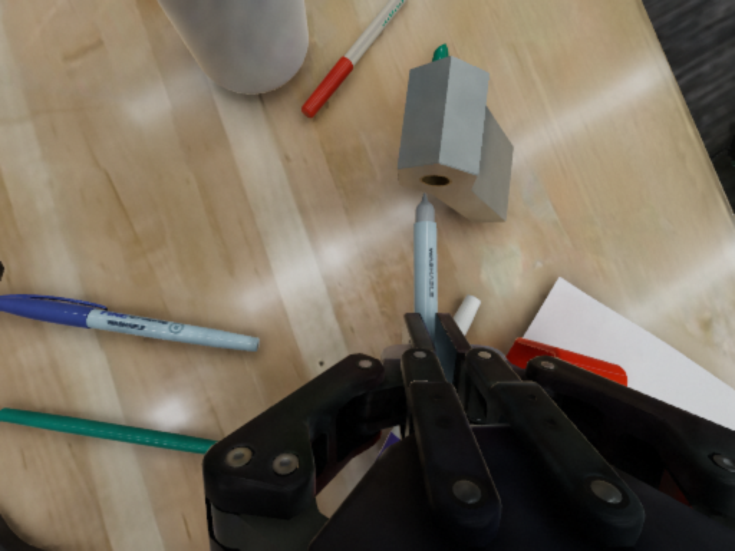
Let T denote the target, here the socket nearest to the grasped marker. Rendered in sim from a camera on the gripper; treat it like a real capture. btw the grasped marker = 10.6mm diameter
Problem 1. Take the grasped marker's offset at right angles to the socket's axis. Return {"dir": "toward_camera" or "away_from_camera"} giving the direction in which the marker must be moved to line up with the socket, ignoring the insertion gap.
{"dir": "toward_camera"}
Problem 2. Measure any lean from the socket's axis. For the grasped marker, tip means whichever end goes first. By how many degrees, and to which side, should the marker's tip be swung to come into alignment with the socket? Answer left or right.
7 degrees, right
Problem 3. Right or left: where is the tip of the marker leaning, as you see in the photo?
left
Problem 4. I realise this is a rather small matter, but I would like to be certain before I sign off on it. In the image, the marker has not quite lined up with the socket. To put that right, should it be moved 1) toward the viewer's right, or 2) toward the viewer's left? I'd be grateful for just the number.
1
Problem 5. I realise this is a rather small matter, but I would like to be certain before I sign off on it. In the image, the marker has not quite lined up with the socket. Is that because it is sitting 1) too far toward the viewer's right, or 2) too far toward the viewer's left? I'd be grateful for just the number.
2
